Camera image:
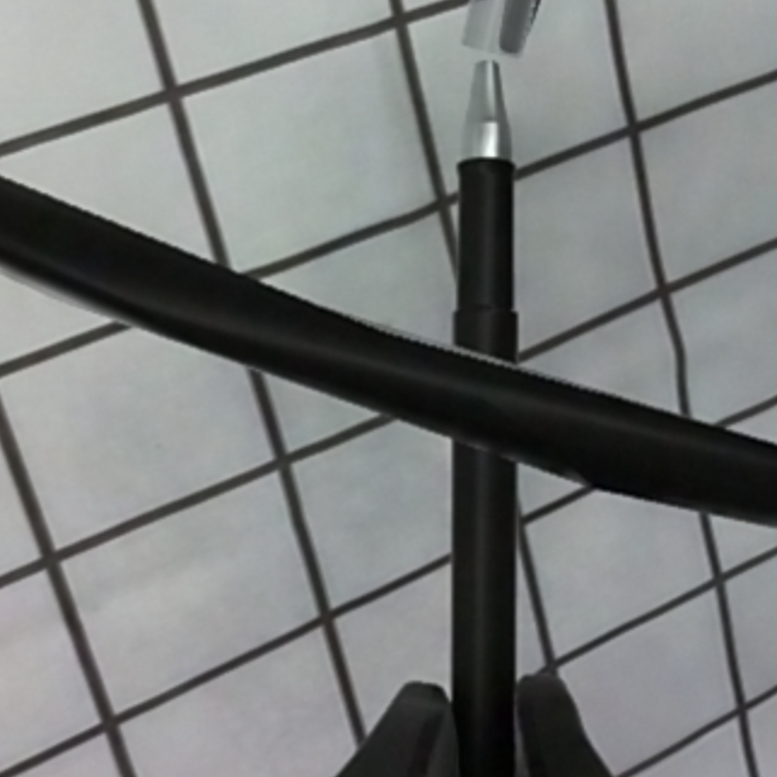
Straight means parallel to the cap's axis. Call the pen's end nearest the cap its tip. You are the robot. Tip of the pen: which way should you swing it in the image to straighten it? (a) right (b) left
a

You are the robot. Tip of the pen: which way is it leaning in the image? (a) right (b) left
b

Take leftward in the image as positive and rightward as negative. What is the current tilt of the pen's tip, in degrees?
13°

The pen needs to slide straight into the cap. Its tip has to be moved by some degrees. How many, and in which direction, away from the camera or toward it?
20 degrees, toward the camera.

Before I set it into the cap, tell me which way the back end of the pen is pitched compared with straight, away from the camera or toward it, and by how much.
Toward the camera by 20°
